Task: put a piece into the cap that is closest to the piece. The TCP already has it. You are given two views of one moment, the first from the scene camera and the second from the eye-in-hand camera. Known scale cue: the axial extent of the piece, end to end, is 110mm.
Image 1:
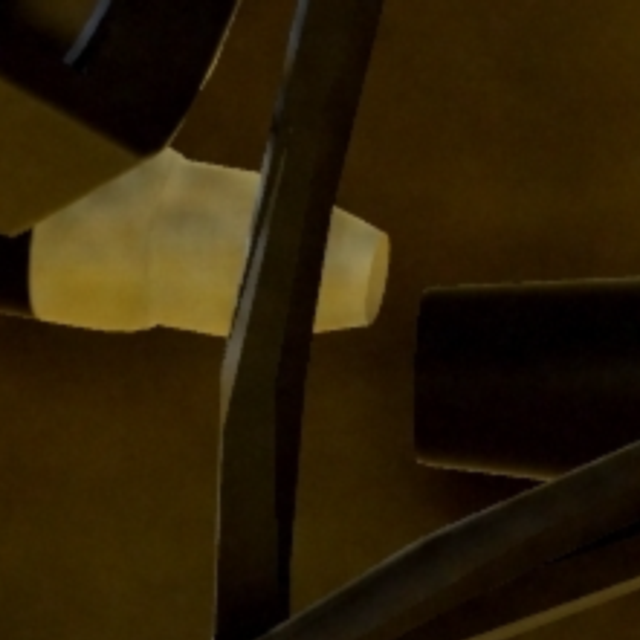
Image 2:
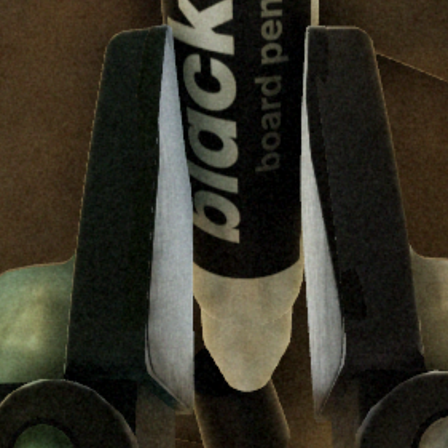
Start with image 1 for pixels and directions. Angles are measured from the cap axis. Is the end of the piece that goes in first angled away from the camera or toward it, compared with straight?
toward

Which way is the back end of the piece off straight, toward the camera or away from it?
Away from the camera, by 6°.

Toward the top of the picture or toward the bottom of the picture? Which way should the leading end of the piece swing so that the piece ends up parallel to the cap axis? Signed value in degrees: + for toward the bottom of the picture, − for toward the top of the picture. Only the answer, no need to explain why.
-8

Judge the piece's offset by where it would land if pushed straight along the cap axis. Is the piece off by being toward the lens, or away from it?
Toward the lens, 0.7 mm.

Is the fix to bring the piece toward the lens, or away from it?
Away from the lens, 0.7 mm.

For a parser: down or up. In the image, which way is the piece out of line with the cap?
up

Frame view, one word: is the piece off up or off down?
up
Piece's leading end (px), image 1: [377, 279]
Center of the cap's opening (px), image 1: [423, 375]
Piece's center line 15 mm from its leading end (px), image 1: [209, 248]
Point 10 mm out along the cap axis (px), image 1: [308, 371]
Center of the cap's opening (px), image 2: [224, 367]
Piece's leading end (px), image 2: [247, 373]
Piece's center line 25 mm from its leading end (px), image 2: [245, 260]
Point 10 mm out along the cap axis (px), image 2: [212, 330]
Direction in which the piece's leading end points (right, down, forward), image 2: [0.03, 0.71, 0.70]
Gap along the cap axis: 4.3 mm
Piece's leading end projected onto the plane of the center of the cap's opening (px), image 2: [251, 389]
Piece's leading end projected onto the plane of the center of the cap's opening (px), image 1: [426, 280]
